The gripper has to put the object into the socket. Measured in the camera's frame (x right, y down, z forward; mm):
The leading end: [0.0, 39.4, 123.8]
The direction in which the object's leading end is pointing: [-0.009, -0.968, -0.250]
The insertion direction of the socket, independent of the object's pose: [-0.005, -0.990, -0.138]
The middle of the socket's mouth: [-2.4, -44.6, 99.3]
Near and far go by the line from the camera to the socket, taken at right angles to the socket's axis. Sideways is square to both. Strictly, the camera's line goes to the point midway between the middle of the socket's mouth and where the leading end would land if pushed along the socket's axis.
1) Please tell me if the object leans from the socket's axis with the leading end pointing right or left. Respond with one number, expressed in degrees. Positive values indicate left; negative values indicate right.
+0.3
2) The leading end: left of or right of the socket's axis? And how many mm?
Right, 2.1 mm
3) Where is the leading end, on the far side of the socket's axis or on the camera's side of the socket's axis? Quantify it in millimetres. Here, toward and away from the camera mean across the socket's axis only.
Far side, 12.7 mm
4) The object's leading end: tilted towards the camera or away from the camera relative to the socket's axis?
Towards
